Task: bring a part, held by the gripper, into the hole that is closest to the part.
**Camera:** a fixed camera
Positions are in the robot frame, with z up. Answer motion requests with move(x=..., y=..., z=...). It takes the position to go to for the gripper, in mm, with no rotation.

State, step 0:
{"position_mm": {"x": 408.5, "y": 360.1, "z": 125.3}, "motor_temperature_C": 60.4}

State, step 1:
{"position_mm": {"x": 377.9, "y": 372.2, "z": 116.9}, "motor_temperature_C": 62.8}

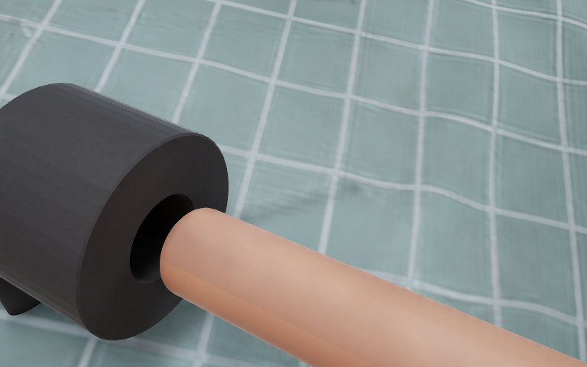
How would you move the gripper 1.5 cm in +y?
move(x=377.9, y=387.2, z=116.9)
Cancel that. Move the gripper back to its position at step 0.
move(x=408.5, y=360.1, z=125.3)
